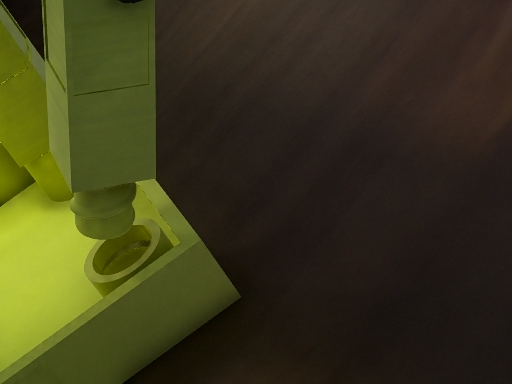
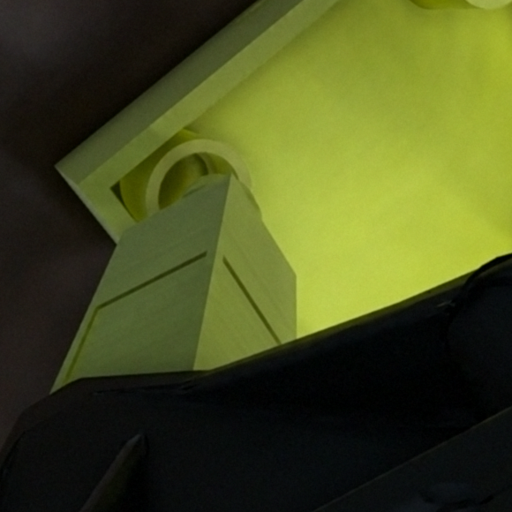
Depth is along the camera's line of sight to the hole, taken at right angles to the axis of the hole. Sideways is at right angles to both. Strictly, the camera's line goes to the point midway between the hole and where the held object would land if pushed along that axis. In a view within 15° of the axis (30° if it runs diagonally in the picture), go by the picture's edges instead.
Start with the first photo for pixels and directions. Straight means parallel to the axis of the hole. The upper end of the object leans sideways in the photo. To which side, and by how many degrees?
Right, 28°
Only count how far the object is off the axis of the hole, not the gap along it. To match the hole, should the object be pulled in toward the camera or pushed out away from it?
Pulled in
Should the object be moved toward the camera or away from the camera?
toward the camera
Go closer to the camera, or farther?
Closer.
